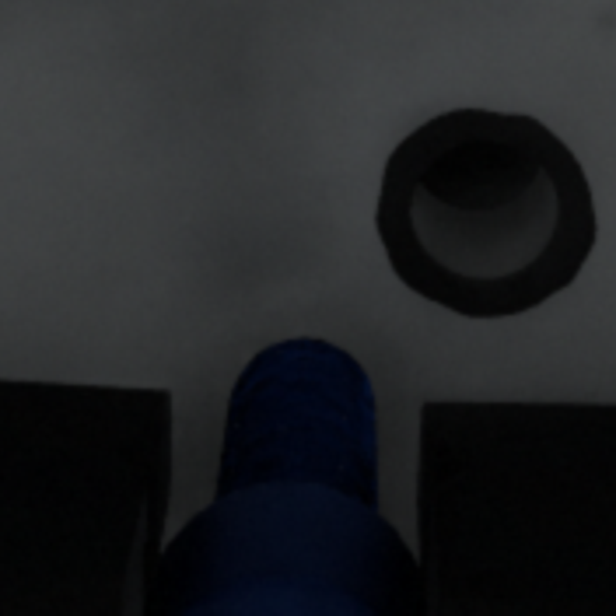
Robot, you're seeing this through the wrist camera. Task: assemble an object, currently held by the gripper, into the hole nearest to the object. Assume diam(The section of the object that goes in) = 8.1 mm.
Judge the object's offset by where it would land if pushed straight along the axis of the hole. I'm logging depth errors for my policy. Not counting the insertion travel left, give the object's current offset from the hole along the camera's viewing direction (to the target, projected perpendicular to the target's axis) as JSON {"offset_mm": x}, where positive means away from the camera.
{"offset_mm": 7.4}
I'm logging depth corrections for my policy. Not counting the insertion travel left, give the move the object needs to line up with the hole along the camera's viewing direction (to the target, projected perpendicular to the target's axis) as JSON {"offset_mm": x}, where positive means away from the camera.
{"offset_mm": -7.4}
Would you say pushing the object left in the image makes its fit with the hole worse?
Yes
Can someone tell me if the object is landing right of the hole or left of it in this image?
It's landing left of it.
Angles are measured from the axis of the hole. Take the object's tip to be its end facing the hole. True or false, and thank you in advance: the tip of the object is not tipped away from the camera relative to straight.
False
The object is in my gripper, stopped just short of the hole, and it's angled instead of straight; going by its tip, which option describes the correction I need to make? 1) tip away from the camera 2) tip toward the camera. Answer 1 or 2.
2
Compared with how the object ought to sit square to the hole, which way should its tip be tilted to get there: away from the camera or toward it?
Toward it
